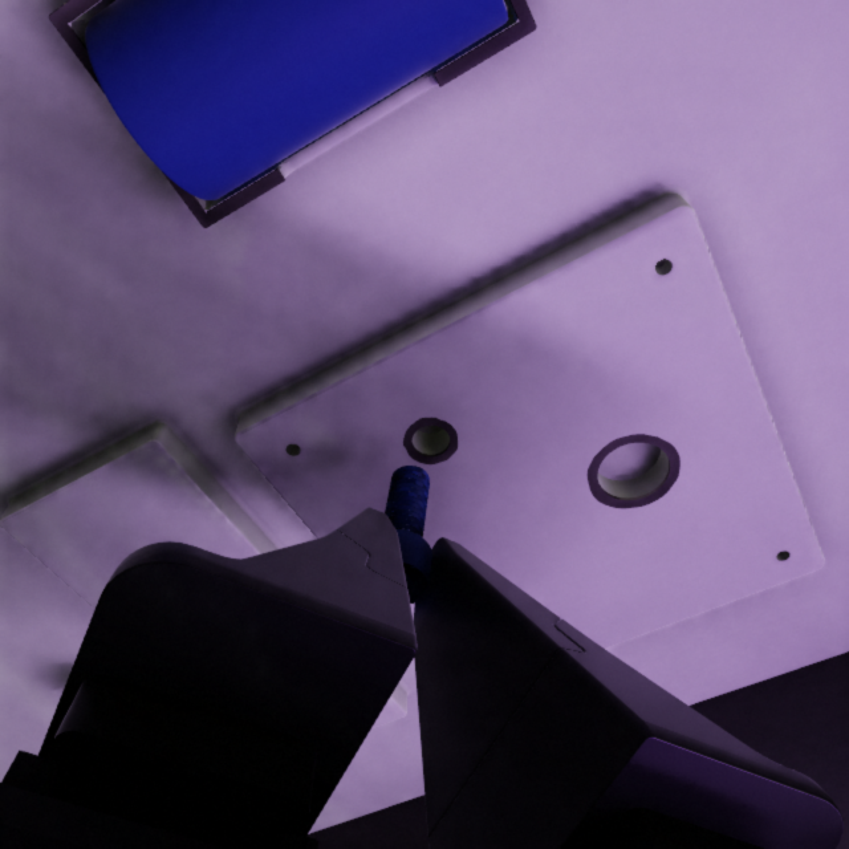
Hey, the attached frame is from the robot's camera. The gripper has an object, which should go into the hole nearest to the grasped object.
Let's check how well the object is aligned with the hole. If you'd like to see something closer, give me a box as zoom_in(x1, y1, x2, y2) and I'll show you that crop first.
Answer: zoom_in(320, 400, 500, 580)
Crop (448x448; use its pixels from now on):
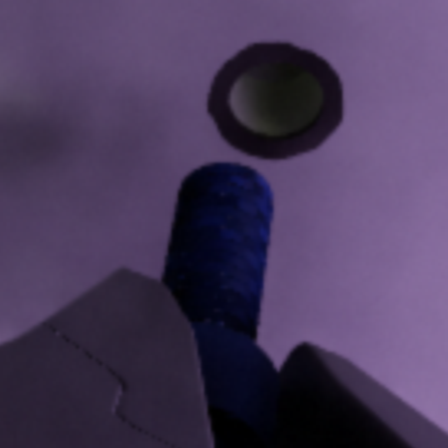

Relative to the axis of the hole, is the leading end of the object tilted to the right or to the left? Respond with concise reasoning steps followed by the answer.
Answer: Leading end at (226,197)
10 mm back along its center line: (212,281)
If it were straight, that would be at (226,272)
The difference has a component of 13.8 px to the left
At about 12.24 px/mm, that's 13.8 / 12.24 = 1.1 mm
Its rear end leans asin(1.1 / 10) = 6° that way, so its leading end points to the right
=> Right

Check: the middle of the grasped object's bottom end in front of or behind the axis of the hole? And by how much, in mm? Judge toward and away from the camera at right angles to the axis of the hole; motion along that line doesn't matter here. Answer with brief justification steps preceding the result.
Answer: Leading end at (226,197), hole at (276,102)
Gap along the axis ≈ 15.3 mm
Pushed straight in, it lands at (226,96)
Its miss has a component of 6.5 px toward the viewer
Scale that way ≈ 8.98 px/mm
Offset = 6.5 / 8.98 = 0.7 mm
=> In front, 0.7 mm

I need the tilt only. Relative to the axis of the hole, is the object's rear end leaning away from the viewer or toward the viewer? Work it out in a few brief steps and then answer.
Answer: If it were straight, the object would be seen about 37° from end-on
It's seen about 44° from end-on
Its rear end leans 44 - 37 = 7° away from the viewer, so its leading end points toward the viewer
=> Away
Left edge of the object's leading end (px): (177,194)
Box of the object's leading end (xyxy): [178, 161, 274, 232]
